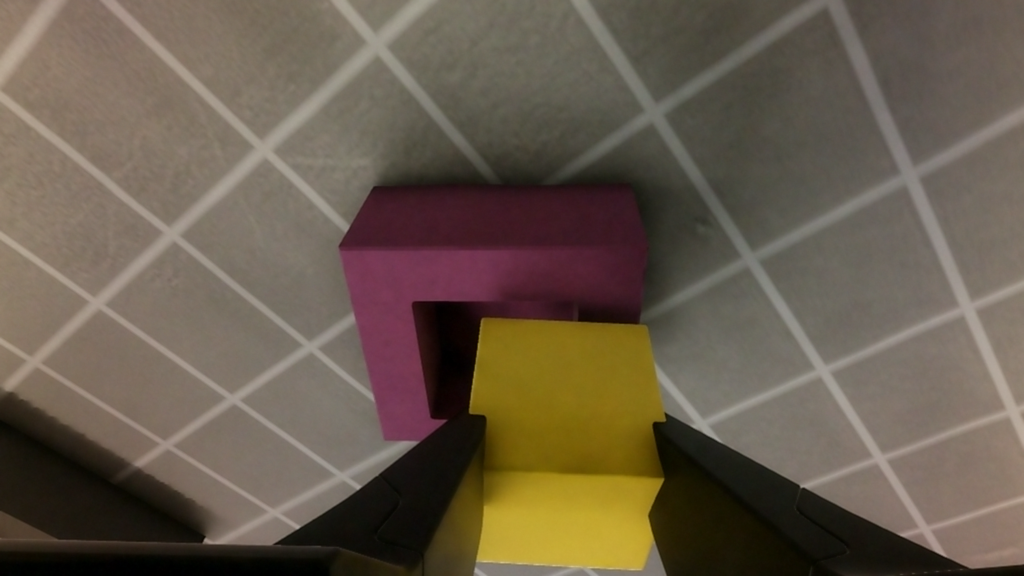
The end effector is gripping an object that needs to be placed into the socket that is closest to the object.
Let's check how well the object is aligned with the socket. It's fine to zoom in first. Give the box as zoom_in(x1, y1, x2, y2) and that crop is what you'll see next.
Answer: zoom_in(390, 56, 910, 576)
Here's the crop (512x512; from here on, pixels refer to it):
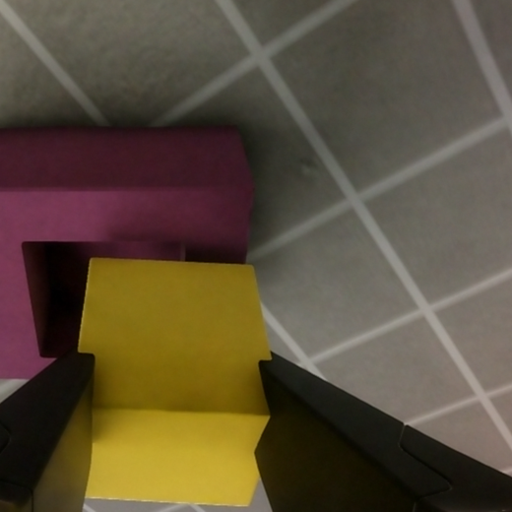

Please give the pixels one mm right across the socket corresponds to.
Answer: 4.3

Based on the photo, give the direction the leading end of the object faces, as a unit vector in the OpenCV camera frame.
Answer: [0.05, -0.65, 0.76]

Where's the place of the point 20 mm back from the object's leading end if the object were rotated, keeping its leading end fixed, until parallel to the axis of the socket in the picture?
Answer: (169, 385)

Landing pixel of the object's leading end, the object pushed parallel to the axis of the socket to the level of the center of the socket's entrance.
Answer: (166, 303)

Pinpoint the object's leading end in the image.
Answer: (167, 315)

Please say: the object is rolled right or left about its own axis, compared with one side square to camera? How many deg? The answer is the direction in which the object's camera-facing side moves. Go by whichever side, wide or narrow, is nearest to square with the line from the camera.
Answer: 5 degrees right

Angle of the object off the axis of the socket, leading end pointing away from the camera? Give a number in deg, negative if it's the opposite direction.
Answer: -6

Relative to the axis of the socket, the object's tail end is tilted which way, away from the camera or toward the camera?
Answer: away

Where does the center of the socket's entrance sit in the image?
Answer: (107, 305)

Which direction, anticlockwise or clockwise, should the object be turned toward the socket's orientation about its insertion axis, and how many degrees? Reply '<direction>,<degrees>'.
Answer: anticlockwise,3

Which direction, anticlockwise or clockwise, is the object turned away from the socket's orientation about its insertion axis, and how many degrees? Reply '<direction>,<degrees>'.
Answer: clockwise,3

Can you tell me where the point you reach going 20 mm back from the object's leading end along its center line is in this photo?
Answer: (168, 391)

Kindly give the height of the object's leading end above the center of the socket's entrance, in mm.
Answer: 4

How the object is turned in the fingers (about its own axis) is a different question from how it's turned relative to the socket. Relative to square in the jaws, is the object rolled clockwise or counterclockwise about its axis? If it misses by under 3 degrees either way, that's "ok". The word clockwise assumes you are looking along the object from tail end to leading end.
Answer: ok

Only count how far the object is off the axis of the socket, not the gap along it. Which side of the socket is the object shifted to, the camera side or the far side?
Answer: The camera side, 1 mm.

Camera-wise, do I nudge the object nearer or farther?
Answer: farther

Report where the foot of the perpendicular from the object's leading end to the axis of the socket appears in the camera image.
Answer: (106, 316)

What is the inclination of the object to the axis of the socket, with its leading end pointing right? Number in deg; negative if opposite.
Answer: 0
